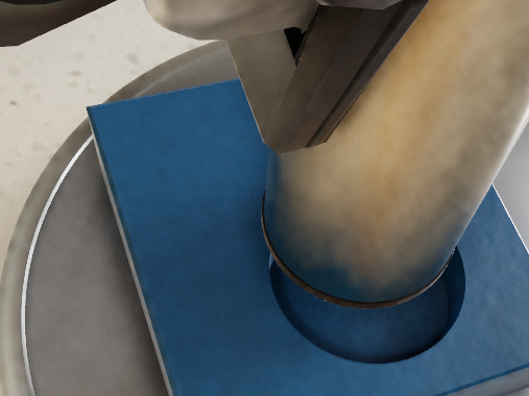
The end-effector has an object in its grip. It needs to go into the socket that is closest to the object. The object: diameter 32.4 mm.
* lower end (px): [359, 220]
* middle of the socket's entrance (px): [369, 269]
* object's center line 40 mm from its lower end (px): [416, 42]
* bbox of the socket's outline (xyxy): [269, 186, 464, 363]
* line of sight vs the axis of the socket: 30 degrees
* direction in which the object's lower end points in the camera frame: [-0.14, 0.42, 0.89]
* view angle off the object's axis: 33 degrees
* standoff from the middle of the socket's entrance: 8.5 mm
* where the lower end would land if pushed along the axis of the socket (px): [350, 245]
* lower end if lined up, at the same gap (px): [378, 246]

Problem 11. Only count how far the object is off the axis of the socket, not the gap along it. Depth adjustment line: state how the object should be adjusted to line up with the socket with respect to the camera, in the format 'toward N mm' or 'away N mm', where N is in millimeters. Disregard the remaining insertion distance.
toward 3.3 mm

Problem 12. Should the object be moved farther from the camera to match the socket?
No
